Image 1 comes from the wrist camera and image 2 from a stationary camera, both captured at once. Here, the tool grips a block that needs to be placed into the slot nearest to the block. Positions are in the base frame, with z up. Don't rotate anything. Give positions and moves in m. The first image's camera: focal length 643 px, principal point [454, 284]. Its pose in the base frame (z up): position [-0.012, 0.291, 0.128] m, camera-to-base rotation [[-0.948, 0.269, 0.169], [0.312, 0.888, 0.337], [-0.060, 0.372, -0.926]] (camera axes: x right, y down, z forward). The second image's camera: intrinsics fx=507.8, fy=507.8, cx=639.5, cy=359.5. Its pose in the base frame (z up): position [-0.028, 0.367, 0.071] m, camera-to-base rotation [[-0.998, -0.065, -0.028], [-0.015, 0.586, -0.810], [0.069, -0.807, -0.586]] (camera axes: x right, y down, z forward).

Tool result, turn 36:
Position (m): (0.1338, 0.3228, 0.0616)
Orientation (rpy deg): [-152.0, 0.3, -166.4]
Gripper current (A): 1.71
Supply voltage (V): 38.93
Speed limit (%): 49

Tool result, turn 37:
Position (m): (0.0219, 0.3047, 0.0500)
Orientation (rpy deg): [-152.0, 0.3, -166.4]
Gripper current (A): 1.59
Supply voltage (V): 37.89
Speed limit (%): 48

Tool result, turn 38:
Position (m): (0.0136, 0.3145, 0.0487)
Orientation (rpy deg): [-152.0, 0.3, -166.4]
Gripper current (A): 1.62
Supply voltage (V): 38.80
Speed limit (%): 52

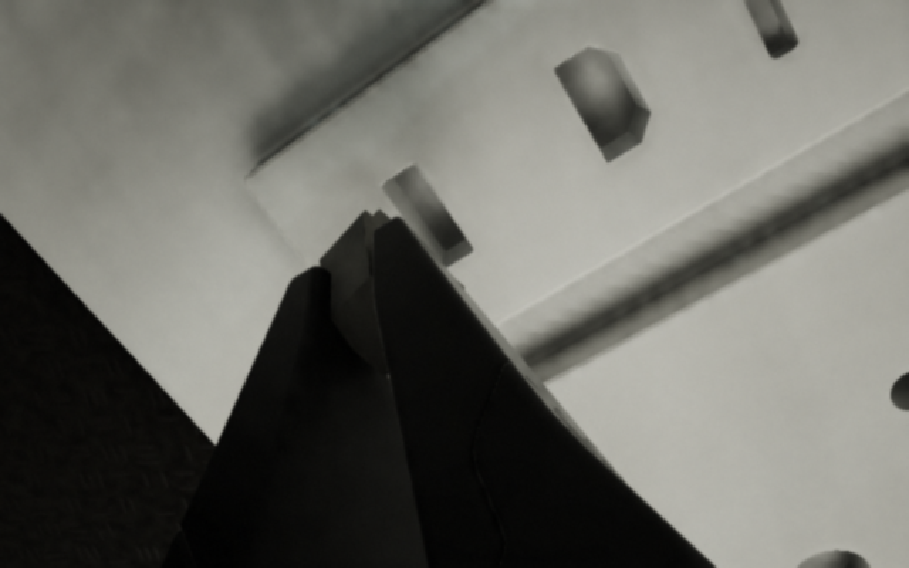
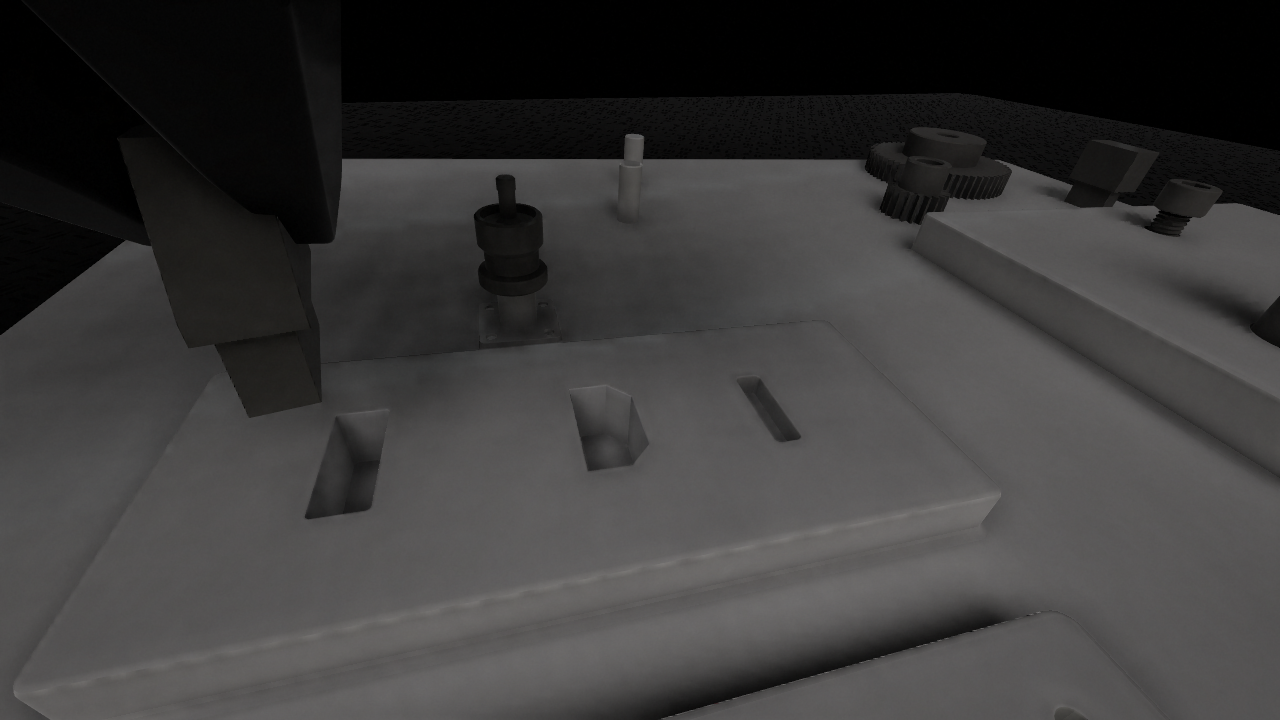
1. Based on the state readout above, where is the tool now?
(0.0136, 0.3145, 0.0487)
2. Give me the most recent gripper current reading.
1.62 A
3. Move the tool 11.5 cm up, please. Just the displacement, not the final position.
(0.0000, 0.0000, 0.1150)
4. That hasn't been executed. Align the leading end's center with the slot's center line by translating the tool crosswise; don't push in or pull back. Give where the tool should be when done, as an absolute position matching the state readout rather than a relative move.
(0.0117, 0.3127, 0.0487)
